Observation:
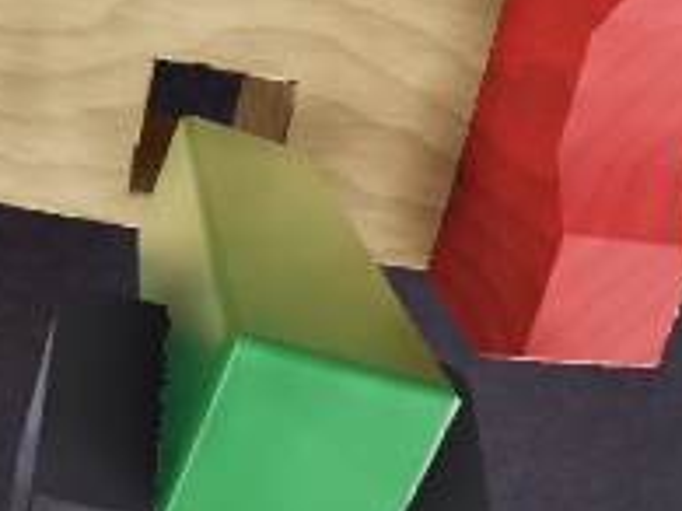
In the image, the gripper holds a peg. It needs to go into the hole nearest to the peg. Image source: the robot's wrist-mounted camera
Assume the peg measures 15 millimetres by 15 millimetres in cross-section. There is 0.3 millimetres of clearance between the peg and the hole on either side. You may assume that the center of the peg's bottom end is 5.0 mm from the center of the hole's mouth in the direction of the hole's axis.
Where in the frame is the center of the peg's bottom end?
(225, 196)
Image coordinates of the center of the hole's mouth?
(211, 138)
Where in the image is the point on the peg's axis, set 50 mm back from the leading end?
(296, 439)
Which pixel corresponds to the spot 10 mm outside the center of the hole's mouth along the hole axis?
(221, 171)
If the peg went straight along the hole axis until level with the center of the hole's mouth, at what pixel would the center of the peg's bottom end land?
(220, 179)
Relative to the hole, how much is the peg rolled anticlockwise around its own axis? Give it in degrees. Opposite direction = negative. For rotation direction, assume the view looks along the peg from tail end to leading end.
-8
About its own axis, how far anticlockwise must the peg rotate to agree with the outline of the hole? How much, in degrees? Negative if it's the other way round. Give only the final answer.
8
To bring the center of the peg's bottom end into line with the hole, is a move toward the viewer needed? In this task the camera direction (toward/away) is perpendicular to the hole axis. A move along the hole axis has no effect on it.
yes
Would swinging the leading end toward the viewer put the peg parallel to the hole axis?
yes
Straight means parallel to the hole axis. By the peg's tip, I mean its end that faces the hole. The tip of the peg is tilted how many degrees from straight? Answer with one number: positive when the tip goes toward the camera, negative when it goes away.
-5°
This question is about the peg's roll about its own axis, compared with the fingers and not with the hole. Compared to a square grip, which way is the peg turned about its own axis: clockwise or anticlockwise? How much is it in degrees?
clockwise, 5°
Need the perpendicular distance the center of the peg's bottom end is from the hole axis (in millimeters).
5 mm
